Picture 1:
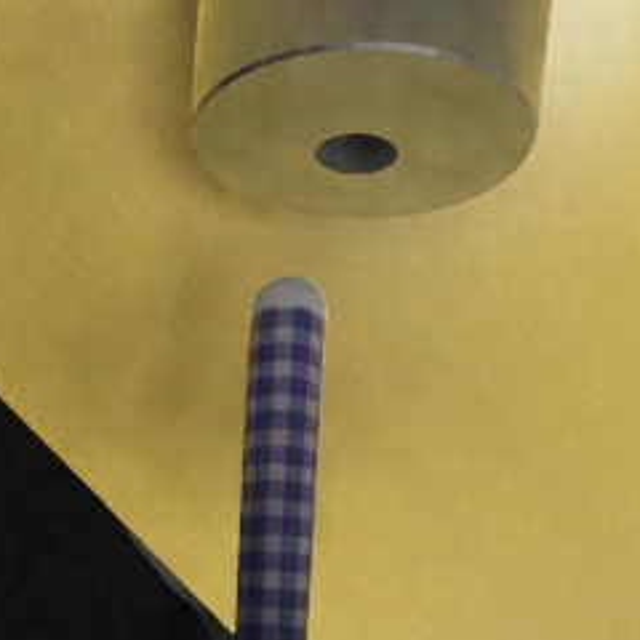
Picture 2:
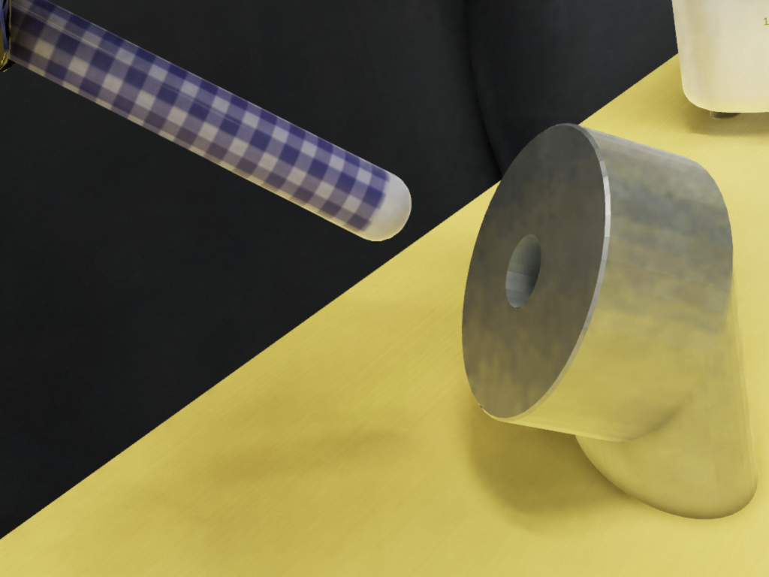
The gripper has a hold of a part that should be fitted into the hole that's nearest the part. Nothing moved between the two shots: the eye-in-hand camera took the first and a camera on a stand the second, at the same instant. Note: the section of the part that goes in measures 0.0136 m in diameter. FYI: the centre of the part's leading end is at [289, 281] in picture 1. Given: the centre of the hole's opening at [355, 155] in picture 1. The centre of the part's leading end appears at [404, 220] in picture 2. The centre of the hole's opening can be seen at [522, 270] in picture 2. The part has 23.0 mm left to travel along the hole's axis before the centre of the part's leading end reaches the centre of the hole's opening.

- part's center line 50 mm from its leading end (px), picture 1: [273, 561]
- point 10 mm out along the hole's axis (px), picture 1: [350, 213]
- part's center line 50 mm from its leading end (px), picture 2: [168, 96]
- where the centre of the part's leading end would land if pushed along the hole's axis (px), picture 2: [509, 246]
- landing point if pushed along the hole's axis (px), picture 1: [300, 146]
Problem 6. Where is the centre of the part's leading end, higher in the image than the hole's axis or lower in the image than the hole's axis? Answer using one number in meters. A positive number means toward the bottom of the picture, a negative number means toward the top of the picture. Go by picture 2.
-0.004
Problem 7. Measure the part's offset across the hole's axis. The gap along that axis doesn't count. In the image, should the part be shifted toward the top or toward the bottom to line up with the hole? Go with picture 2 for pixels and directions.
Toward the bottom
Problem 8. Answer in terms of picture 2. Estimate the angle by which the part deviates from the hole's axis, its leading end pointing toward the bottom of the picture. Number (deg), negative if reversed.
+12.9
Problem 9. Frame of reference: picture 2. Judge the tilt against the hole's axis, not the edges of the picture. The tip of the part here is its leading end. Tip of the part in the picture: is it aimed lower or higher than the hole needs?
lower
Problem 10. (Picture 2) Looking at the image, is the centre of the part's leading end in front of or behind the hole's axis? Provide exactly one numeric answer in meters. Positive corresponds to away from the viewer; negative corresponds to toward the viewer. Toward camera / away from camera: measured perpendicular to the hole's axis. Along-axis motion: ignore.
+0.009
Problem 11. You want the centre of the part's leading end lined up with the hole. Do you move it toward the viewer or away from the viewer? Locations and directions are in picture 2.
toward
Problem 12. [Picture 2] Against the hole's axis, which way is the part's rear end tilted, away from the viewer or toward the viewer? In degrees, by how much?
toward, 4.5°
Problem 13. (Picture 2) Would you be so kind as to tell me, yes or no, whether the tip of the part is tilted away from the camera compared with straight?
Yes
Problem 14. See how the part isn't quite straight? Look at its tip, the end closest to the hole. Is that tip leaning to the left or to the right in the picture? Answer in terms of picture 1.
Left
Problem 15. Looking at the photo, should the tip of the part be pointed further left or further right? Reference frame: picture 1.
It should be pointed further right.
